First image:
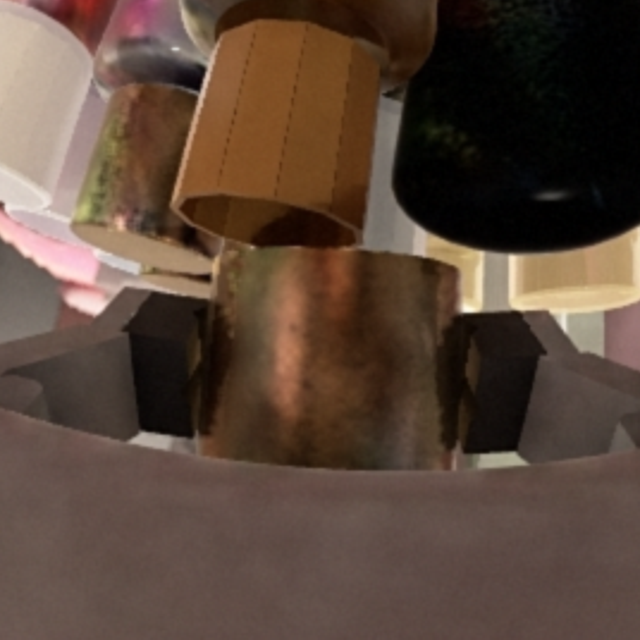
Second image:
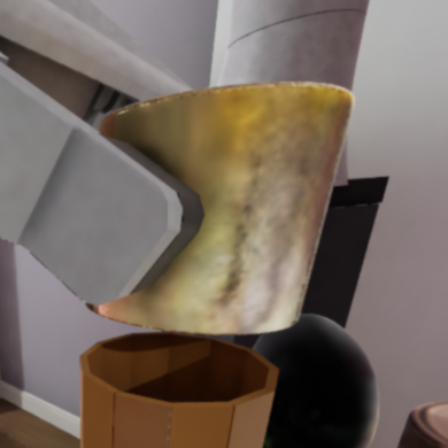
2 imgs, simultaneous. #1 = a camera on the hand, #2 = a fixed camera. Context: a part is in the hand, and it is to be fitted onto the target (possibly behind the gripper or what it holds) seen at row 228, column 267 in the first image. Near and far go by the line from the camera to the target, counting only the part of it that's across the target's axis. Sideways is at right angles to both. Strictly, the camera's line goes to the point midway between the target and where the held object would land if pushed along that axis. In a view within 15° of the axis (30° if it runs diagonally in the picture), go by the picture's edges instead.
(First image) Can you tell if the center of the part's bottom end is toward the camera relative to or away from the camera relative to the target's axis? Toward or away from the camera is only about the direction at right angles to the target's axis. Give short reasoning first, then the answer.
The first image: leading end at (338, 273), target at (267, 228)
The second image: leading end at (181, 306), target at (171, 360)
Let g be the gap along the axis, d the offset away from the first image's camera, and s the offset to the right in the first image
s ≈ 12.8 mm
In the first image it looks 5.4 mm out along the axis: 0.96 g + 0.26 d - 0.02 s = 5.4
In the second image it looks 1.0 mm across the axis (right is positive): 0.92 d + 0.39 s = 1.0
Solving: g = 7.1 mm, d = -4.3 mm
Answer: Toward
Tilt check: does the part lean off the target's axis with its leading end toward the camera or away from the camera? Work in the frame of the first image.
Toward
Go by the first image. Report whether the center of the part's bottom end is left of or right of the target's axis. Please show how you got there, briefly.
Leading end at (338, 273), target at (267, 228)
Gap along the axis ≈ 6.9 mm
Pushed straight on, it lands at (343, 233)
Its miss has a component of 75.7 px right
Scale that way ≈ 5.92 px/mm
Offset = 75.7 / 5.92 = 12.8 mm
Answer: Right
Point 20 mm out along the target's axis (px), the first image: (248, 341)
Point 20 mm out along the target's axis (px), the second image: (181, 252)
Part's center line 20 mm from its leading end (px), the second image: (197, 203)
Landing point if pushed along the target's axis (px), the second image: (178, 337)
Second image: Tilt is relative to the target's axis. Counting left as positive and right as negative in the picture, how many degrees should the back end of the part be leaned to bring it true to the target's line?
3°
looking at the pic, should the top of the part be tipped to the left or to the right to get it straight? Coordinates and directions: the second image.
left
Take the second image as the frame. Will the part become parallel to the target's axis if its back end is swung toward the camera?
Yes
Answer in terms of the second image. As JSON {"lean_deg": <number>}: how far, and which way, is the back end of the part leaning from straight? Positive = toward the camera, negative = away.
{"lean_deg": -3}
